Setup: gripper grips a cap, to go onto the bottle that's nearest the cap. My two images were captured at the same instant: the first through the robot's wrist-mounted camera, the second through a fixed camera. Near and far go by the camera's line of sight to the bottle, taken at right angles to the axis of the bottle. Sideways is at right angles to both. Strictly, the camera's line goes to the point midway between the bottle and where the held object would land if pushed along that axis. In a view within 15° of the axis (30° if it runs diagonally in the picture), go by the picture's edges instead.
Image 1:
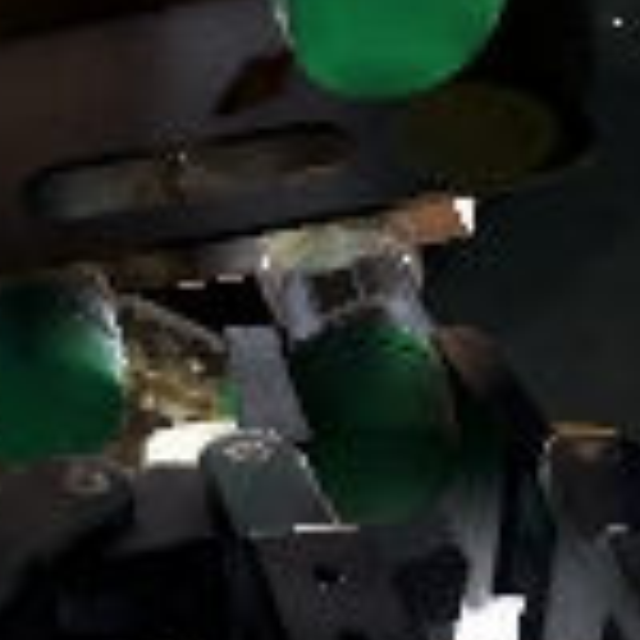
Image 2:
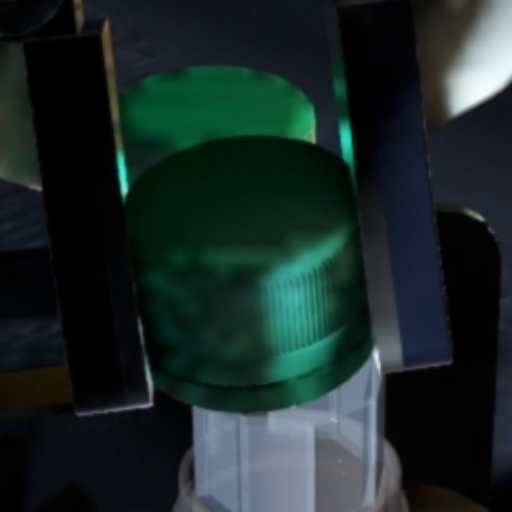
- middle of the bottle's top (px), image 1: (365, 346)
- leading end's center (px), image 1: (354, 378)
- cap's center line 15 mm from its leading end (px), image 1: (367, 464)
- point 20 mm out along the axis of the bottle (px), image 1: (401, 448)
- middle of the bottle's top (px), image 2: (288, 374)
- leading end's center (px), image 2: (259, 335)
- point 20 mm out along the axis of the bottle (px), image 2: (287, 211)
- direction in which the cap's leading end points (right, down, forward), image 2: [0.00, 0.80, 0.61]
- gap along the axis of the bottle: 5.6 mm
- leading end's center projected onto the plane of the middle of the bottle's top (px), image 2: (260, 379)
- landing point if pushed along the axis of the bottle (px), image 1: (345, 351)
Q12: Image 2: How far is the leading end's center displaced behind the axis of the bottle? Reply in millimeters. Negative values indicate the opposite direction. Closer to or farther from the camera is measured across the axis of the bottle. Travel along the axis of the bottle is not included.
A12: -0.9
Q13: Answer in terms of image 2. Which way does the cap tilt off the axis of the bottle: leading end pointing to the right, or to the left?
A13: right
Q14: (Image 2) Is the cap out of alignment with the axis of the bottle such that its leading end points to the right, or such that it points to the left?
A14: right
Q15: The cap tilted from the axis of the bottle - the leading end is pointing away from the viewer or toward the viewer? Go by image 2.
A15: away
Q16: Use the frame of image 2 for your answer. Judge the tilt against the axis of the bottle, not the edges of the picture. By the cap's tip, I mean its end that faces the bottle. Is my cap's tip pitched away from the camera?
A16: Yes.
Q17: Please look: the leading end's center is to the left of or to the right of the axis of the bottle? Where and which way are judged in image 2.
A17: left
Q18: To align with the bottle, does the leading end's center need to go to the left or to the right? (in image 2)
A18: right
